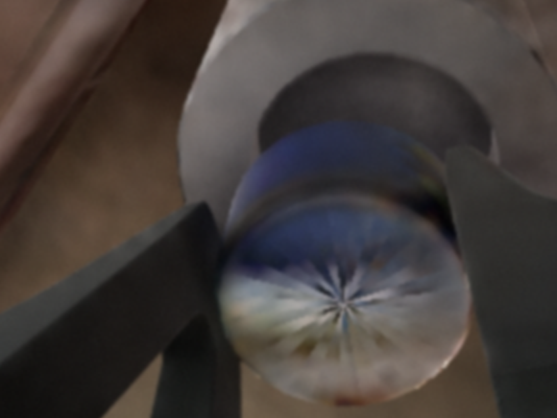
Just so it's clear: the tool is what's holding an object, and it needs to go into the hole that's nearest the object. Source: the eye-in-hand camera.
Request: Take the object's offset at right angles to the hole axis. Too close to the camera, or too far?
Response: Too far.
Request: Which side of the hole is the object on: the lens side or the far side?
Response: the far side
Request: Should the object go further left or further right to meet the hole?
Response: right
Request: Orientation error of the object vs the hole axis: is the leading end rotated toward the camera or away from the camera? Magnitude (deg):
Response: 0°
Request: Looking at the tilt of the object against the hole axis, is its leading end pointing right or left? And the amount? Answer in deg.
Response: 0°
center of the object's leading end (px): (348, 230)
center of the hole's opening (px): (374, 168)
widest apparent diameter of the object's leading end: 238 px
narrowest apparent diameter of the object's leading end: 210 px
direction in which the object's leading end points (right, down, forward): [0.02, -0.35, 0.94]
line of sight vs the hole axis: 27°
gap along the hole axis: 2.0 mm
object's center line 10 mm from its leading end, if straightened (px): (346, 273)
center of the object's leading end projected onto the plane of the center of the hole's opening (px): (349, 222)
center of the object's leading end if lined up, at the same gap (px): (374, 176)
